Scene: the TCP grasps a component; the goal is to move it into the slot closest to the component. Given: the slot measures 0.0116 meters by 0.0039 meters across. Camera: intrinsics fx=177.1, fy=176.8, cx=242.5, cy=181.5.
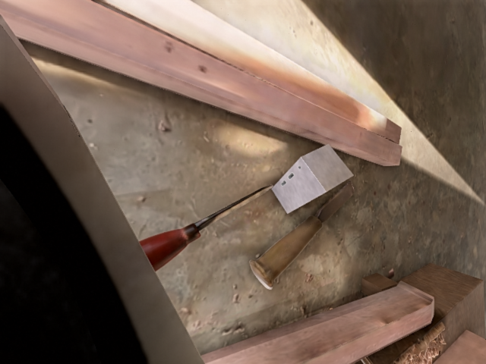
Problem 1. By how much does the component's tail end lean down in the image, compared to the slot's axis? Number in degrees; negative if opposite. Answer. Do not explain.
1
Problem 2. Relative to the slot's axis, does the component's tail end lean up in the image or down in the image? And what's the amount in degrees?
1 deg down
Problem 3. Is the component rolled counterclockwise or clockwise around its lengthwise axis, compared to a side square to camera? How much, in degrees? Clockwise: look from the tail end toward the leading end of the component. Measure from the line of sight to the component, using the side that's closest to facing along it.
Hard to tell from this view: somewhere between 11 deg counterclockwise and 52 deg counterclockwise. I'd look again from closer, or from another side.
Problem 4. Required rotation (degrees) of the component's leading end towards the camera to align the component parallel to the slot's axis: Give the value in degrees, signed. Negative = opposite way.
-1
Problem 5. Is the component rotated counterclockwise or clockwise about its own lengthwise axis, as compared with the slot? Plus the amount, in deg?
Unclear from this view: somewhere between 15 deg clockwise and 26 deg counterclockwise. I'd look again from closer, or from another side.
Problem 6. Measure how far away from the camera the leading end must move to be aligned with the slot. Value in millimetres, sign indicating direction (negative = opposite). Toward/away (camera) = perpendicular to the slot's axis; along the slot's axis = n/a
0.1
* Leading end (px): (272, 185)
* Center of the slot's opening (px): (290, 176)
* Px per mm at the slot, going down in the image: 0.9
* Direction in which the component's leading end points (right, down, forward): [0.84, -0.42, 0.34]
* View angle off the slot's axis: 55 deg
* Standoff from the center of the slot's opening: 25.8 mm
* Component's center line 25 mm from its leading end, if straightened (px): (253, 195)
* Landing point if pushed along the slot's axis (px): (290, 176)
